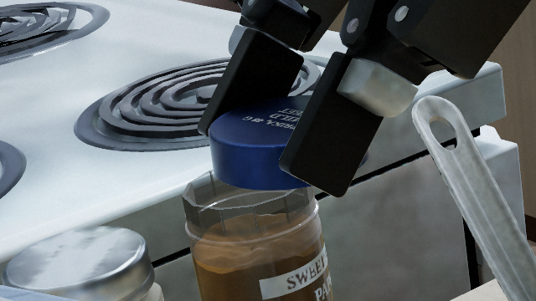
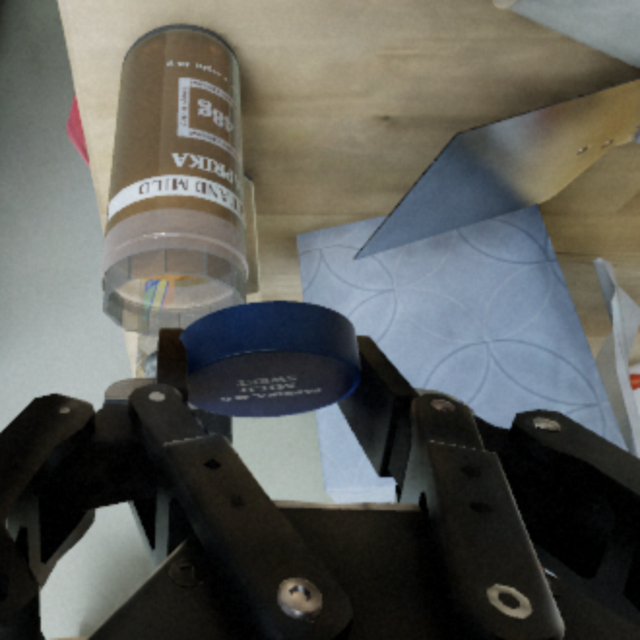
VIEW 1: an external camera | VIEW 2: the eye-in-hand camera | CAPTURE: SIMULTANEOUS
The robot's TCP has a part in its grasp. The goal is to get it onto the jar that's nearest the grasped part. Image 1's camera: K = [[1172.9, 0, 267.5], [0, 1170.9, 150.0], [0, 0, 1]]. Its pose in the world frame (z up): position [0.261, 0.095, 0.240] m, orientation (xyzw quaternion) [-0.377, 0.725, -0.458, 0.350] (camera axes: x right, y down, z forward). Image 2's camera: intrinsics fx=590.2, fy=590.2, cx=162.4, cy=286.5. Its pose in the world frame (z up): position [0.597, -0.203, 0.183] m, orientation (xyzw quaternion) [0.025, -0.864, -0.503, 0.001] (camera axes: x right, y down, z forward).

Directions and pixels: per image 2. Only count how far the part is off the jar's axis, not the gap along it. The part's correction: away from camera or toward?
Away from the camera.
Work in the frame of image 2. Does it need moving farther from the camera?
Yes.
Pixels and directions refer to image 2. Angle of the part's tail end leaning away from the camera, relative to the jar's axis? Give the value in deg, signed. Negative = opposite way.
-2
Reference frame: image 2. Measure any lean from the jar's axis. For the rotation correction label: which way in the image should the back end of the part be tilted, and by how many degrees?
Left, 2°
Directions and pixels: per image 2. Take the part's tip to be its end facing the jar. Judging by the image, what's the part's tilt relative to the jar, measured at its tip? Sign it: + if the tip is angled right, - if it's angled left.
-2°
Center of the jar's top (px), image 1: [245, 182]
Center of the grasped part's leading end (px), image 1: [291, 160]
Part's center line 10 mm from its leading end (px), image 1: [287, 129]
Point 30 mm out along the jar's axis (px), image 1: [229, 96]
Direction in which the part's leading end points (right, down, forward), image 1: [0.12, 0.93, 0.34]
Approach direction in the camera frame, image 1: [0.16, 0.93, 0.34]
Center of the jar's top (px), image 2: [173, 308]
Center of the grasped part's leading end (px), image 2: [264, 343]
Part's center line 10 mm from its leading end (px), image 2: [267, 377]
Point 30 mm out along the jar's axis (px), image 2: [171, 407]
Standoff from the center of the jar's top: 12.6 mm
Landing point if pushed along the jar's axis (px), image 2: [261, 303]
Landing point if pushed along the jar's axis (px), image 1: [297, 197]
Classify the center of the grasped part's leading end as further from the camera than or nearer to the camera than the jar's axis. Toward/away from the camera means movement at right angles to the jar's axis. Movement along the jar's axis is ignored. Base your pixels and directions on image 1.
Nearer
